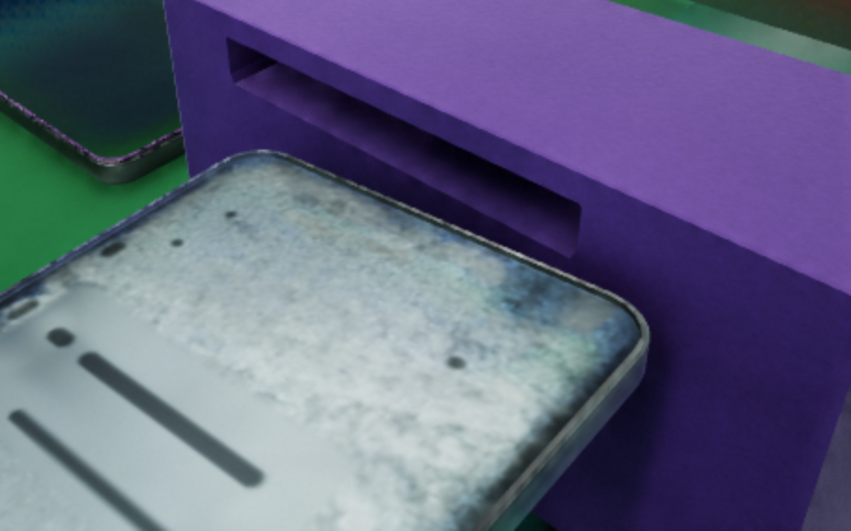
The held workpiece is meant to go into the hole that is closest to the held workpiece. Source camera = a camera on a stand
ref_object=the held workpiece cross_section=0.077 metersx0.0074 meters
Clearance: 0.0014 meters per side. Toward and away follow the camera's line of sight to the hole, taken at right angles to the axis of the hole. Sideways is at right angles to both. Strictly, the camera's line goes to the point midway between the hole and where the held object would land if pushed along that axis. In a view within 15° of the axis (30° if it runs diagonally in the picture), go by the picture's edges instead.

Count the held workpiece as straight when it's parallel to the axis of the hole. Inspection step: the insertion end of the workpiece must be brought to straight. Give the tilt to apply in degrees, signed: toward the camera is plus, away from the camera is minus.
5°
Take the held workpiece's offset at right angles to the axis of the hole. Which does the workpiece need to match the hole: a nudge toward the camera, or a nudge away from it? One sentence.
It needs a nudge away from the camera.
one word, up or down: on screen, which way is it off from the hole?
down
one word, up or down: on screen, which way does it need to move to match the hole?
up
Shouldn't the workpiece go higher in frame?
Yes
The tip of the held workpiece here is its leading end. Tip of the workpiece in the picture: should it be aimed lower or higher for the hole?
lower
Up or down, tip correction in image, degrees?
Down 3°
